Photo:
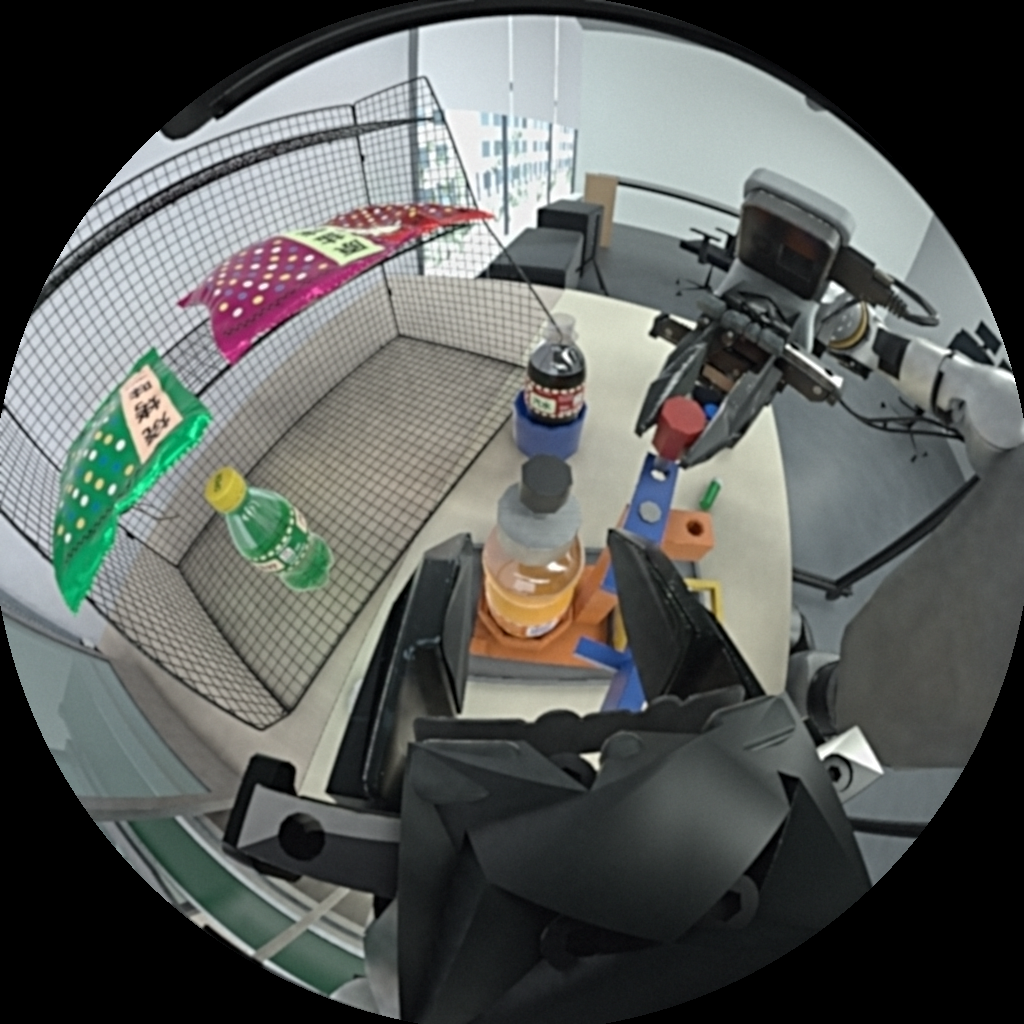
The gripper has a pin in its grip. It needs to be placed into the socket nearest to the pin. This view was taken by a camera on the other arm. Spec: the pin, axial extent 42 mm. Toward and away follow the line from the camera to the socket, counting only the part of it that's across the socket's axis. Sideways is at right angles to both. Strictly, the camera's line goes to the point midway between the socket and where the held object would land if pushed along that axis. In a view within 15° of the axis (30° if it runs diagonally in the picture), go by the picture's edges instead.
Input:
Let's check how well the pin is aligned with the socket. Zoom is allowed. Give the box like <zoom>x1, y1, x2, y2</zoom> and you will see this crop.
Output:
<zoom>610, 420, 710, 520</zoom>
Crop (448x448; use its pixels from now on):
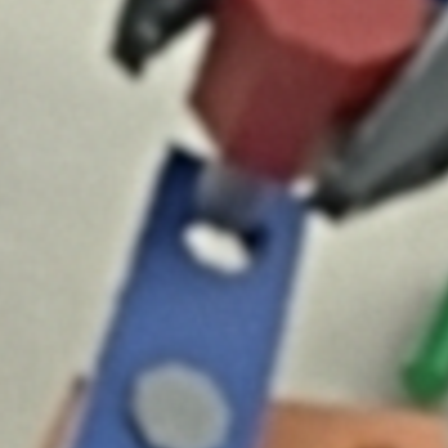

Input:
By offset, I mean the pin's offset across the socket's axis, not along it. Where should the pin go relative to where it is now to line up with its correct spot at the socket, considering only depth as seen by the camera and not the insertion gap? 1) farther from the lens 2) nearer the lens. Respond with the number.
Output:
1
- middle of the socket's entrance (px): [226, 230]
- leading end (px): [219, 221]
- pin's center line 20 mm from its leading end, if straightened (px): [282, 96]

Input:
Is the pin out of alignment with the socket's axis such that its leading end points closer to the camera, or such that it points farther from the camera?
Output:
farther

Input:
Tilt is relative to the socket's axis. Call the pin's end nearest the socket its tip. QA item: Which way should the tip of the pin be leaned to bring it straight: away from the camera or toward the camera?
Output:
The tip should be leaned 9° toward the camera.
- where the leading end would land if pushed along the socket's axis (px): [211, 236]
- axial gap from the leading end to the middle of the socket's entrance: 3 mm
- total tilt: 9°
